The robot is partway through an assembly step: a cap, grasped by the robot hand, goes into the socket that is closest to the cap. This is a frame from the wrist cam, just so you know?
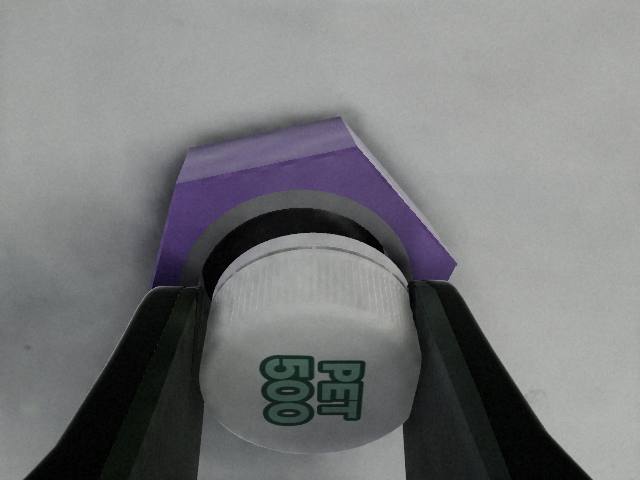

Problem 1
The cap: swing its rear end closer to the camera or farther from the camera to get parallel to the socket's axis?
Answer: Closer

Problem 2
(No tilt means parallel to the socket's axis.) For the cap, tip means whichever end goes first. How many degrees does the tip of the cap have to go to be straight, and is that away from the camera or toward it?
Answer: 9°, away from the camera

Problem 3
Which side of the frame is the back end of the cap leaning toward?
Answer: Left

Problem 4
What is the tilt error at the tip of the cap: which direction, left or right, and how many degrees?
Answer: Right, 5°
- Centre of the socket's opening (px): [298, 299]
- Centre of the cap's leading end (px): [312, 313]
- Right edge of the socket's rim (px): [396, 285]
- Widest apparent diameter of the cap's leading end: 201 px
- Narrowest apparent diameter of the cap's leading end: 146 px
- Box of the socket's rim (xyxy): [197, 207, 395, 377]
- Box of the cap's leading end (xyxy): [211, 232, 412, 379]
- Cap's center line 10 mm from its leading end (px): [313, 364]
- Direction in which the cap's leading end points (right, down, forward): [-0.02, -0.59, 0.81]
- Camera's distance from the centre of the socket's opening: 8.5 cm
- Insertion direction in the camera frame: [-0.10, -0.45, 0.89]
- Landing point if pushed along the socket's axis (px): [310, 300]
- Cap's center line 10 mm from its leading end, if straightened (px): [319, 355]
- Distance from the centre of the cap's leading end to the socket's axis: 1.9 mm
